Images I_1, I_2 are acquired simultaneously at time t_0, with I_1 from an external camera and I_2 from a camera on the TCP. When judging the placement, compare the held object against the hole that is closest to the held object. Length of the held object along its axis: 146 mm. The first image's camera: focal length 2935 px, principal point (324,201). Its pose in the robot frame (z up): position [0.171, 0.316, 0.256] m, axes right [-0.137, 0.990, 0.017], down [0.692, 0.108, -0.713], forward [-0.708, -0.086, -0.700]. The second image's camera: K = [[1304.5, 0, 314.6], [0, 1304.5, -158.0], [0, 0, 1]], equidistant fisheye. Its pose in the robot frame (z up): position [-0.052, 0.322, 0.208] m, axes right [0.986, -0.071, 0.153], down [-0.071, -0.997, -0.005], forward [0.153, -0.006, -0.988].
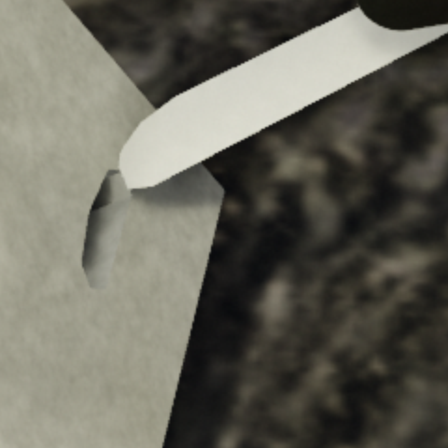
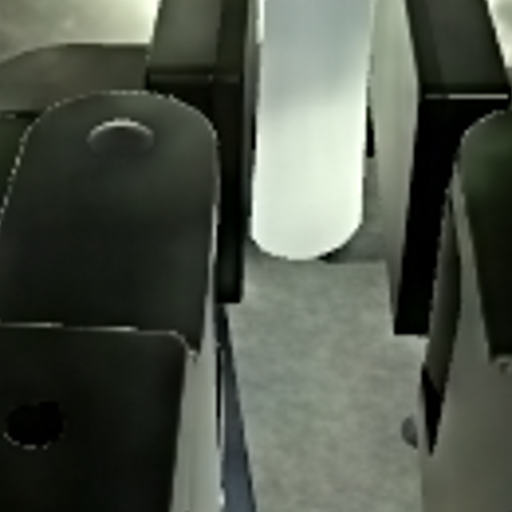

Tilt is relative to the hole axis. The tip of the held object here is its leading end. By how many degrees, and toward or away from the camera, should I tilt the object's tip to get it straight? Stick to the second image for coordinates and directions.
5 degrees, toward the camera.
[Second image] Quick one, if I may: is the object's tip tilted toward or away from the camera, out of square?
Away
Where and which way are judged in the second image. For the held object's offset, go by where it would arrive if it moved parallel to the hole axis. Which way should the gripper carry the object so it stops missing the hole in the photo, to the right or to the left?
It should carry it to the right.
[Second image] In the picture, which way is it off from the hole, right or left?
left
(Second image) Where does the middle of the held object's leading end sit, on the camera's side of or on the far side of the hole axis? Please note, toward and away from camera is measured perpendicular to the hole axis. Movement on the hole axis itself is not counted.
camera's side
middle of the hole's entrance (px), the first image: (104,225)
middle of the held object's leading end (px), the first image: (124,160)
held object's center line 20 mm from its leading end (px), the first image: (282,77)
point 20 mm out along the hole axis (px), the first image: (274,159)
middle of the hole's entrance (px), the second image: (377,246)
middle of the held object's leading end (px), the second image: (306,253)
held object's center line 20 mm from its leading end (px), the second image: (307,155)
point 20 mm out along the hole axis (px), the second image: (387,137)
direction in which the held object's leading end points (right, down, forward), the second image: [-0.01, 0.77, 0.63]
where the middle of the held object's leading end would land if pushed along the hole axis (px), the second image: (306,256)
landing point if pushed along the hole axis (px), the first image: (120,162)
